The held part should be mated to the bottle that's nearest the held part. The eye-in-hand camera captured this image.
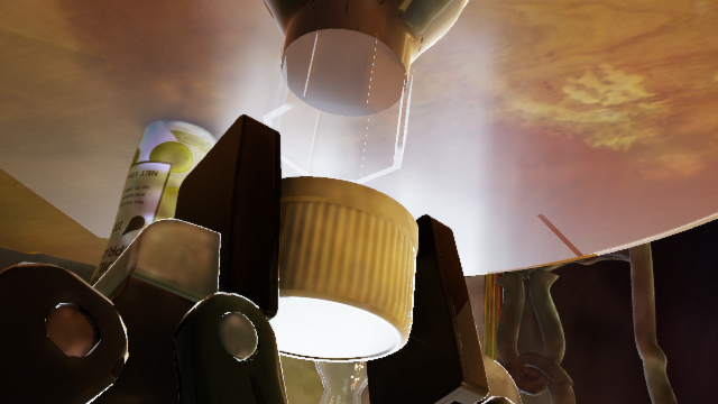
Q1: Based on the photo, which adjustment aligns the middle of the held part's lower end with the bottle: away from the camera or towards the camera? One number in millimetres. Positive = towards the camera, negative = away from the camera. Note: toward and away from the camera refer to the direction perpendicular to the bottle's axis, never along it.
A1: 4
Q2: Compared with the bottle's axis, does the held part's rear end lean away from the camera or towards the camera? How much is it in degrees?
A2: 0 degrees
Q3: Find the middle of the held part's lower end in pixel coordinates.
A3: (325, 226)
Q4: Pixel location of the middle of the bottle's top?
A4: (333, 143)
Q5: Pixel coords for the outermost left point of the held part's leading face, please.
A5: (233, 212)
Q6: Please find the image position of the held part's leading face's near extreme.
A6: (334, 177)
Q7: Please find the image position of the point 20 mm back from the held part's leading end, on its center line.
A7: (310, 332)
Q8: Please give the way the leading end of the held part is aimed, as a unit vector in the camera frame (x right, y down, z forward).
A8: [0.10, -0.85, 0.51]
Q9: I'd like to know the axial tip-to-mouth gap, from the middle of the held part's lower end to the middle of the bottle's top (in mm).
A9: 15 mm
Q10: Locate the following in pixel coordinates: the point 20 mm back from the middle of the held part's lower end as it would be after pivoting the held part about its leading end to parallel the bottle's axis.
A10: (308, 332)
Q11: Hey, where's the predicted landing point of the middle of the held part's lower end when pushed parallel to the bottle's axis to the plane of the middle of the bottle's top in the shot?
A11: (337, 156)
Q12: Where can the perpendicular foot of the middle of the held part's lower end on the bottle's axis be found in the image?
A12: (320, 214)
